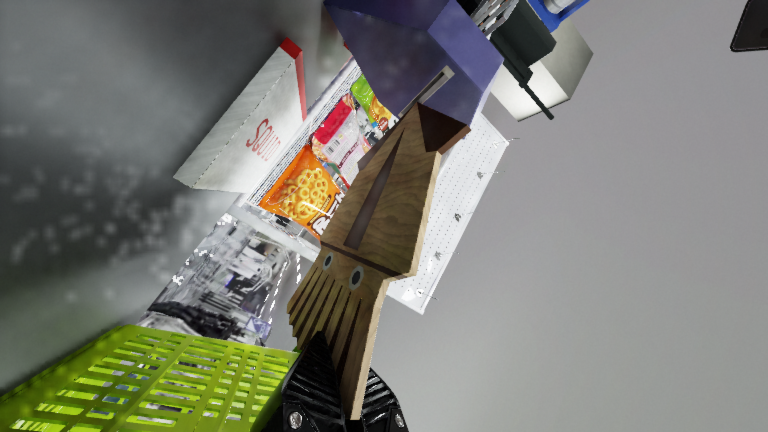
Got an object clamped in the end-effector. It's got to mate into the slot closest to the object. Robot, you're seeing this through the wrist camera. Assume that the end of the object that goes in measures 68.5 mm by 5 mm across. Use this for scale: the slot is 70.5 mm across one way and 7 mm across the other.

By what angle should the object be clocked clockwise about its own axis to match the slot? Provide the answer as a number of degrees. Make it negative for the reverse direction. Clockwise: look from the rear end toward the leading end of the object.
-12
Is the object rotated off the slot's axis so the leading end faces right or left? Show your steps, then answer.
Leading end at [418, 103]
50 mm back along its center line: [395, 155]
If it were straight, that would be at [386, 151]
The difference has a component of 9.6 px right
At about 1.32 px/mm, that's 9.6 / 1.32 = 7.3 mm
Its rear end leans asin(7.3 / 50) = 8° that way, so its leading end points left
Answer: left
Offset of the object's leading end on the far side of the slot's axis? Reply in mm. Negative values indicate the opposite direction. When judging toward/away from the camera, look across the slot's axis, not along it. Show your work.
Leading end at [418, 103], slot at [420, 98]
Gap along the axis ≈ 12.5 mm
Pushed straight in, it lands at [426, 92]
Its miss has a component of 7.9 px to the near side
Scale that way ≈ 0.85 px/mm
Offset = 7.9 / 0.85 = 9.3 mm
Answer: -9.3
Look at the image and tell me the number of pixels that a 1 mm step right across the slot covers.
1.2
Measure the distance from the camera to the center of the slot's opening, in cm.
22.5 cm
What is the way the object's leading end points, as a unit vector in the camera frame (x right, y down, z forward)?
[0.39, -0.89, 0.21]
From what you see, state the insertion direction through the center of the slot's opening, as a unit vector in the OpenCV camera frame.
[0.53, -0.83, 0.20]
